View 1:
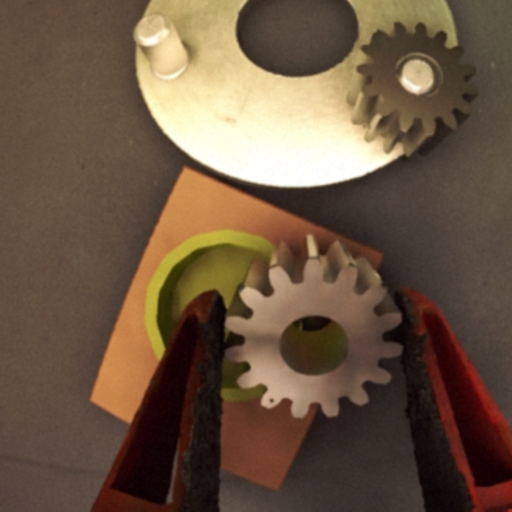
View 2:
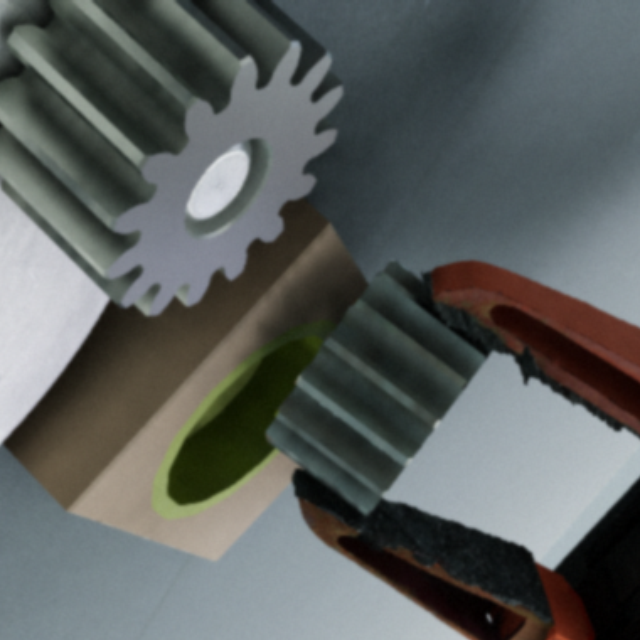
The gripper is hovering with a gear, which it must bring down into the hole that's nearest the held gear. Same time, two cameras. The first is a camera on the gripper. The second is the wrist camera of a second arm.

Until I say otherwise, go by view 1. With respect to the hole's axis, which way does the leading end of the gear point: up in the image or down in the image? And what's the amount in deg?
16.2° up
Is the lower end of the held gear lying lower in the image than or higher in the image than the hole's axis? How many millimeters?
4 mm higher
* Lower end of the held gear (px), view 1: (310, 307)
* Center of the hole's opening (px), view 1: (226, 317)
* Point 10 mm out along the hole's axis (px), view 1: (220, 321)
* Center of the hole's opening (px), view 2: (250, 423)
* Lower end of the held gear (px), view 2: (329, 350)
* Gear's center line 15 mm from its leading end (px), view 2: (391, 397)
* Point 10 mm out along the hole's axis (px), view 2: (282, 456)
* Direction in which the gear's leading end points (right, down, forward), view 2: [-0.80, -0.60, -0.03]
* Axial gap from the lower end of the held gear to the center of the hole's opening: 7 mm
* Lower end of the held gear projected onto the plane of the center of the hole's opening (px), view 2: (305, 327)
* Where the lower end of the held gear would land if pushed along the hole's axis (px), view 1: (309, 305)
